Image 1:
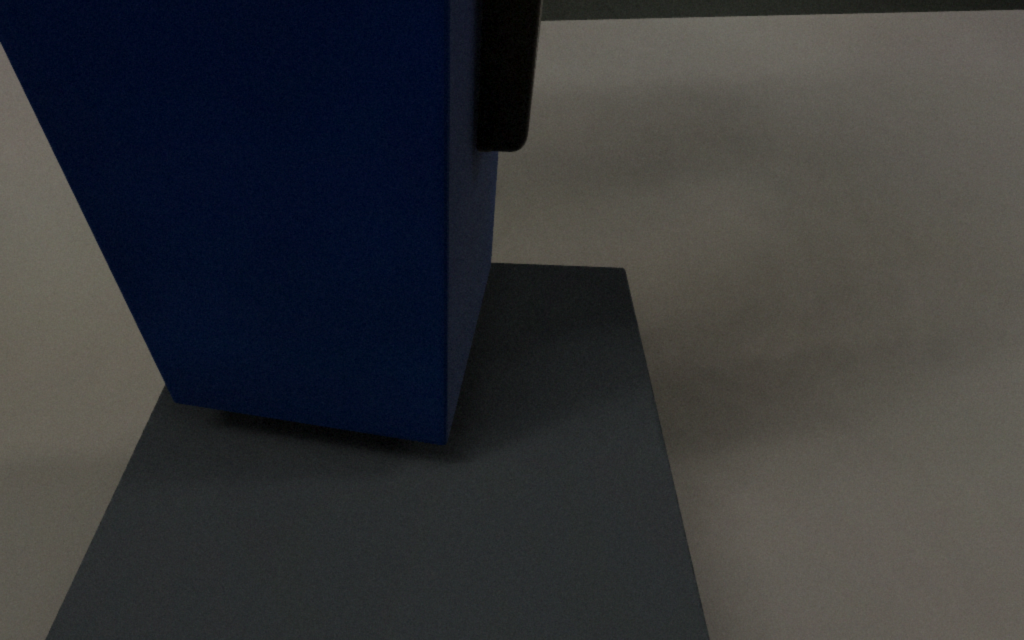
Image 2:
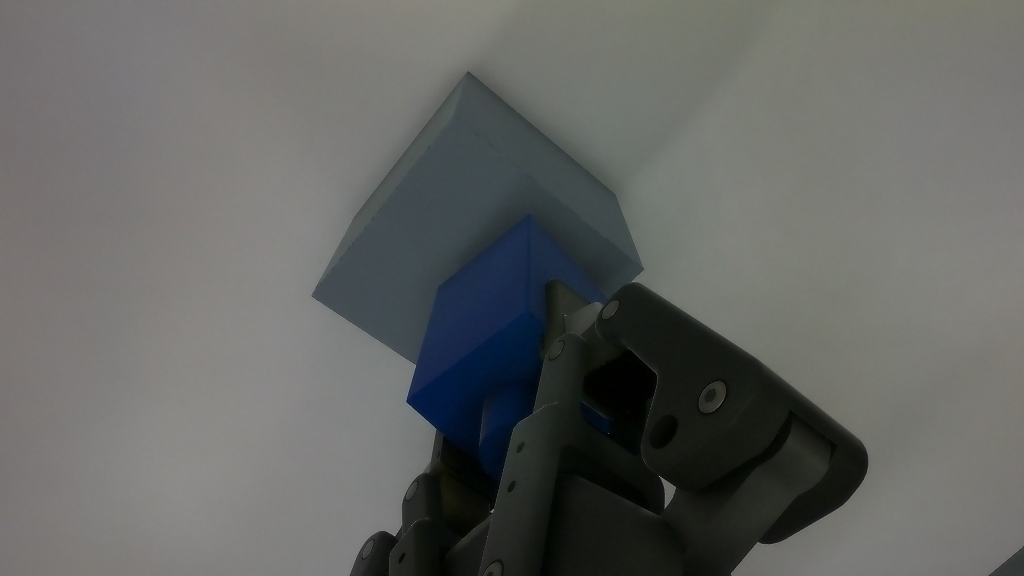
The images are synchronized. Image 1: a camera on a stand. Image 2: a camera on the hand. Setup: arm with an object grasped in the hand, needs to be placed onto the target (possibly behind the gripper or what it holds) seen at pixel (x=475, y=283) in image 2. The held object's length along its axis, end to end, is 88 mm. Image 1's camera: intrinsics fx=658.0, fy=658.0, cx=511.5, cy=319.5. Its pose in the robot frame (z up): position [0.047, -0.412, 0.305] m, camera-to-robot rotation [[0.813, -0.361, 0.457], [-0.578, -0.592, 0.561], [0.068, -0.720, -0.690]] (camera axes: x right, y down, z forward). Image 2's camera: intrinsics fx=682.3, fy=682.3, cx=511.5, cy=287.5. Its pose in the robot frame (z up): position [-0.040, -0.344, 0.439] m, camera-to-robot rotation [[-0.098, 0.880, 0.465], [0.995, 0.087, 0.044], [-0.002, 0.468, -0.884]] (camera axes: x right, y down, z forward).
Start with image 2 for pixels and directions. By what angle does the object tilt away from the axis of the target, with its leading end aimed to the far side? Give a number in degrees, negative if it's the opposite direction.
1

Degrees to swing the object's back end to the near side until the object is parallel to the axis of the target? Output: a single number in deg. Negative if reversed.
-1

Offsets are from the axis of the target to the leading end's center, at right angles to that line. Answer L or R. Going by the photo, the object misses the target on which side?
R

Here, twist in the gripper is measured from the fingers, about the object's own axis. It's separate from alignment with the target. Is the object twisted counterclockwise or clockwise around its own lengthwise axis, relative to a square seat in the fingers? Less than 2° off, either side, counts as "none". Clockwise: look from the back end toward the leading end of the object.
Clockwise

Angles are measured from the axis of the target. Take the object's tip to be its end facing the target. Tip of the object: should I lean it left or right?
Left.

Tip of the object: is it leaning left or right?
Right.

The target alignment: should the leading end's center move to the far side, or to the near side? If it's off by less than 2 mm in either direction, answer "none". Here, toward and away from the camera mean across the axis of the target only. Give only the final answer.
none

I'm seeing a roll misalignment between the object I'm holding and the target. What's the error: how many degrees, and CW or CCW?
9° CW
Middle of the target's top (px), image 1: (412, 417)
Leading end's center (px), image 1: (351, 325)
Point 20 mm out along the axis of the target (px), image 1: (407, 338)
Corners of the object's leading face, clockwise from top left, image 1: (279, 233), (491, 264), (446, 447), (172, 403)
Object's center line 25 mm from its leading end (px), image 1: (334, 213)
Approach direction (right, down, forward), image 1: [-0.07, 0.72, 0.69]
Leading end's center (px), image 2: (523, 293)
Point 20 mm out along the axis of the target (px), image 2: (473, 309)
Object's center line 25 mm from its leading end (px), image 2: (521, 327)
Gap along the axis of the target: 9.3 mm
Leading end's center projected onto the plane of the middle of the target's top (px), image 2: (522, 281)
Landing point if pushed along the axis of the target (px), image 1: (356, 360)

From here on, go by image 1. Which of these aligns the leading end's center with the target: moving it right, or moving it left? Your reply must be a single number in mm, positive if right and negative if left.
9.0

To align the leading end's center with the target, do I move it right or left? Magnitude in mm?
9.0 mm right
